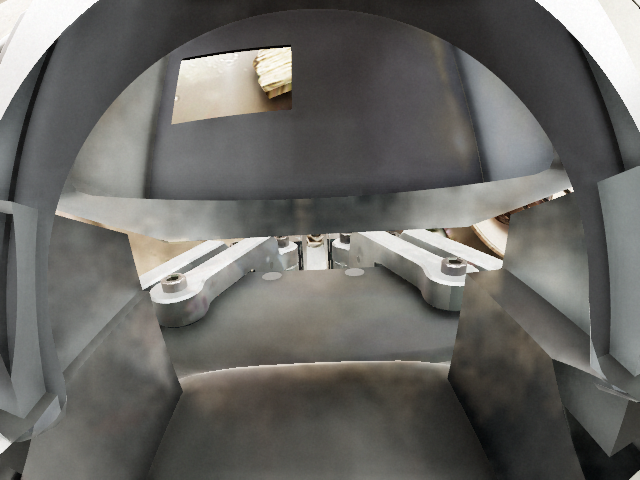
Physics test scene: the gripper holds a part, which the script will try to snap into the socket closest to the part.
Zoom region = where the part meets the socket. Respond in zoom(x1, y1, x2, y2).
zoom(260, 180, 360, 280)
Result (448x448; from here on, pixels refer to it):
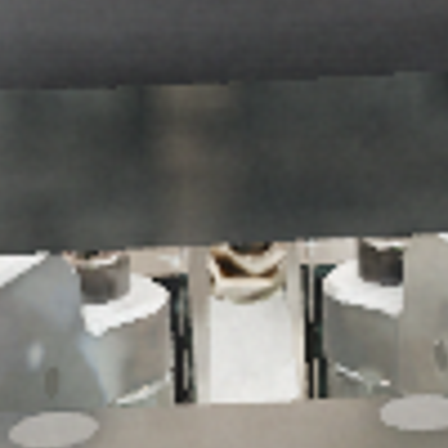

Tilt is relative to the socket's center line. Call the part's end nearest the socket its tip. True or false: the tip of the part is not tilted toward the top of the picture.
False

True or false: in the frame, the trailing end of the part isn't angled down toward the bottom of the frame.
False

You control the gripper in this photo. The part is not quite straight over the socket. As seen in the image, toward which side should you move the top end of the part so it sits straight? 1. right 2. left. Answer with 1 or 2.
1

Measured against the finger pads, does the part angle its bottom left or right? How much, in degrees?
Can't tell exactly from this view: probably between 56 deg left and 17 deg right. A closer look or another angle would help.

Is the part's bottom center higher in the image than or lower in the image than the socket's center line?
higher

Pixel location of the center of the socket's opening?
(238,315)

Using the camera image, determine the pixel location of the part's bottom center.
(243,245)

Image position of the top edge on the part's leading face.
(244,186)

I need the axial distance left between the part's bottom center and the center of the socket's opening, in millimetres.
21

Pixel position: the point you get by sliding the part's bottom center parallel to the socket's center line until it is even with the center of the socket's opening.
(206,301)
